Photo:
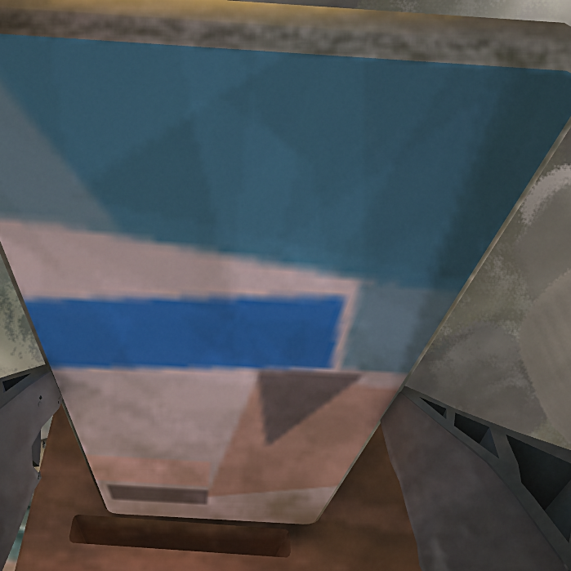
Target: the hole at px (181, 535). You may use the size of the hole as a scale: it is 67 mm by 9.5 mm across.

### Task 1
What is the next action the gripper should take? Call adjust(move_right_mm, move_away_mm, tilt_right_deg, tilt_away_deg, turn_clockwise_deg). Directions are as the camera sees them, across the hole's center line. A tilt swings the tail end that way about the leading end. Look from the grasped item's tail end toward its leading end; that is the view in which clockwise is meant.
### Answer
adjust(-8.3, -7.7, 2, 3, 0)
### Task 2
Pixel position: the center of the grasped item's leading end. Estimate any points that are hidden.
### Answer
(211, 510)
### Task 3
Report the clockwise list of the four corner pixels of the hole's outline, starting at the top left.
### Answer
(73, 514), (289, 529), (290, 557), (68, 542)
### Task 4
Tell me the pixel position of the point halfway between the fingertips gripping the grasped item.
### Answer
(223, 381)
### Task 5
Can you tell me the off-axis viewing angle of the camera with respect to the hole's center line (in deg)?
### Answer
24°
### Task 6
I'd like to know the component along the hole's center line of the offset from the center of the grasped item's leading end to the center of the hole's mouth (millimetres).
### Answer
3.6 mm
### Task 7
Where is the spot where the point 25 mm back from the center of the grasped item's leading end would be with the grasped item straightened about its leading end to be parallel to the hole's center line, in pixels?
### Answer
(218, 466)
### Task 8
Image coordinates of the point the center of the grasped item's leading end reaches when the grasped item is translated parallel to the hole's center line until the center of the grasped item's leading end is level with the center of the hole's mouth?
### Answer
(210, 516)
